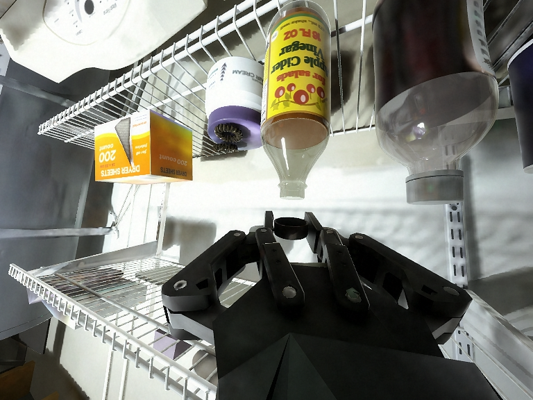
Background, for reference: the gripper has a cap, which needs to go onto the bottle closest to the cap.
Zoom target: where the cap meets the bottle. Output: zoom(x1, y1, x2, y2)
zoom(250, 160, 350, 260)
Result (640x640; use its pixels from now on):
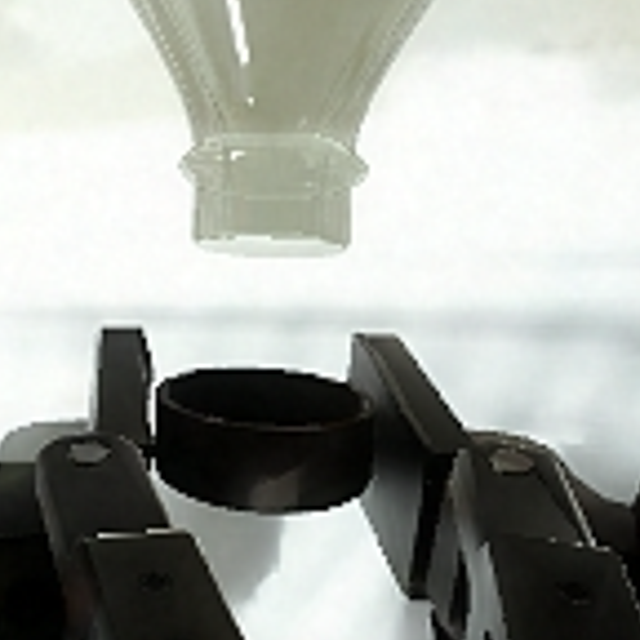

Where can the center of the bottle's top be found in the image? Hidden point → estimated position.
[269, 249]

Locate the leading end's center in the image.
[264, 394]

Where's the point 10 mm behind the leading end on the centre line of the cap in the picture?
[260, 464]

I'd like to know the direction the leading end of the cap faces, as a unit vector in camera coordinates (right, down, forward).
[0.03, -0.99, -0.16]

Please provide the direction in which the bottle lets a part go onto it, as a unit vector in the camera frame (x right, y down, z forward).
[0.06, -0.99, 0.12]

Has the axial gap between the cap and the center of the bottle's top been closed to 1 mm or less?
No

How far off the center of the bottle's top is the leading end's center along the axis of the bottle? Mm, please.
22.4 mm

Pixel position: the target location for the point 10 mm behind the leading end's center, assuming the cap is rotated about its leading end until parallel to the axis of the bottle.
[261, 468]

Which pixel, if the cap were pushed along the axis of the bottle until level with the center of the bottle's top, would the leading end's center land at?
[271, 233]

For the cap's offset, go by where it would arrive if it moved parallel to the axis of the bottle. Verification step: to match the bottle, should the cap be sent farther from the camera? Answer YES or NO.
YES

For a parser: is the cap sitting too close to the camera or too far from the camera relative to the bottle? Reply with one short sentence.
It is too close to the camera.

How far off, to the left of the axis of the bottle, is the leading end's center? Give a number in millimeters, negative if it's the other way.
-0.1

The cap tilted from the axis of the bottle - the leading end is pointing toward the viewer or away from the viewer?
Toward

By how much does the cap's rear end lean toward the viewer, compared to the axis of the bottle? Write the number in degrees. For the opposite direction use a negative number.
-16.6

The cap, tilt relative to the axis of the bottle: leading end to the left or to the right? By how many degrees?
Right, 0.9°
